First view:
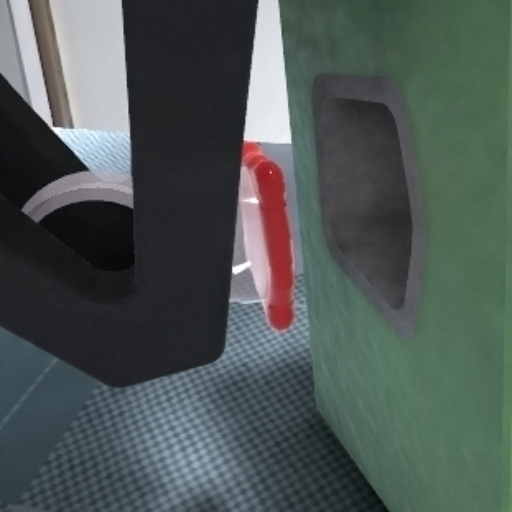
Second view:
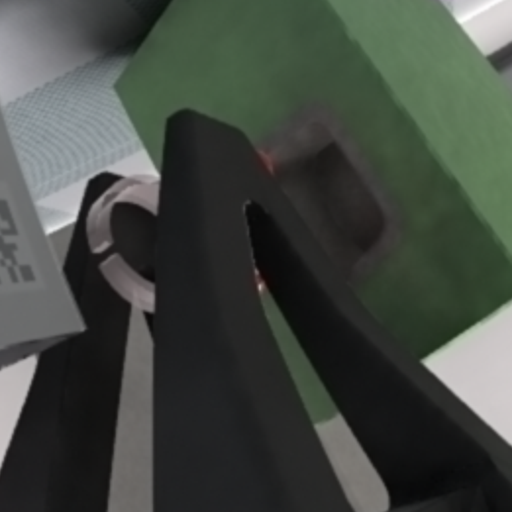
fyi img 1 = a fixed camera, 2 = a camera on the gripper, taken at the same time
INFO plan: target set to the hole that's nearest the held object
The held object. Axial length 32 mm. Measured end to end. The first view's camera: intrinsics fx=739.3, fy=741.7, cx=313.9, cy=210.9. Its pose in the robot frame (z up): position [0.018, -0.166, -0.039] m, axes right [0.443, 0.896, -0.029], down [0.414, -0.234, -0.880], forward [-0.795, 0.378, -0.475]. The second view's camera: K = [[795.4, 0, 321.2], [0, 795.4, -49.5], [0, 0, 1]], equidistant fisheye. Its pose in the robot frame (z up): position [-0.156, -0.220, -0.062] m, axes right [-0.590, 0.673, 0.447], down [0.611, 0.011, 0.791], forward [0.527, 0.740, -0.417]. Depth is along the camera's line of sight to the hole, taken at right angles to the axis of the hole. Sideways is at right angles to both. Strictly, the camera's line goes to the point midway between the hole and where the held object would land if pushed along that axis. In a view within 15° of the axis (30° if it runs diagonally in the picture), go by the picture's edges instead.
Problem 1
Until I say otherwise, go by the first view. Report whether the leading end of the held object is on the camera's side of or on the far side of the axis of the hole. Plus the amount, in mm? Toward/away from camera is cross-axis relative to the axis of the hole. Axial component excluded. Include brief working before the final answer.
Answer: The first view: leading end at [278, 228], hole at [363, 195]
The second view: leading end at [251, 222], hole at [310, 209]
Let g be the gap along the axis, d the offset away from the first view's camera, and s the offset downward in the first view
s ≈ 1.7 mm
In the first view it looks 11.3 mm out along the axis: 0.92 g + 0.4 d = 11.3
In the second view it looks 9.8 mm out along the axis: 0.68 g - 0.54 d + 0.5 s = 9.8
Solving: g = 12.6 mm, d = -0.7 mm
So: camera's side, 0.7 mm
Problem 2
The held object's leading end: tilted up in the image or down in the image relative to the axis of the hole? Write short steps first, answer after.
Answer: Leading end at [278, 228]
20 mm back along its center line: [116, 254]
If it were straight, that would be at [118, 265]
The difference has a component of 11.5 px up in the image
At about 8.49 px/mm, that's 11.5 / 8.49 = 1.4 mm
Its rear end leans asin(1.4 / 20) = 4° that way, so its leading end points down in the image
So: down
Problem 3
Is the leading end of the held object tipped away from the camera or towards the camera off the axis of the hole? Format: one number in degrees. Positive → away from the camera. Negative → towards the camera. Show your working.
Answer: If it were straight, the held object would be seen about 74° from end-on
It's seen about 80° from end-on
Its rear end leans 80 - 74 = 6° away from the camera, so its leading end points towards the camera
So: -6
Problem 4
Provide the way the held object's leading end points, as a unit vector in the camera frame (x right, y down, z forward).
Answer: [0.96, -0.15, 0.22]
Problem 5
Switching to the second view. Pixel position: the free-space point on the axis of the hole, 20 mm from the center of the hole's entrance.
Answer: [226, 233]
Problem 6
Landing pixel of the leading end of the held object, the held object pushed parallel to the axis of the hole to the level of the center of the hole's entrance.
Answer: [302, 207]
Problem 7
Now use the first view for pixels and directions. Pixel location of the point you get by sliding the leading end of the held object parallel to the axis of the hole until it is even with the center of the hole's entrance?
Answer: [369, 207]
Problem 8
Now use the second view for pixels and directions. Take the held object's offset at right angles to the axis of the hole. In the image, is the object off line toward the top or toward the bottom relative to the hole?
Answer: Toward the top
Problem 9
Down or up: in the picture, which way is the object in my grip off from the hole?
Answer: up
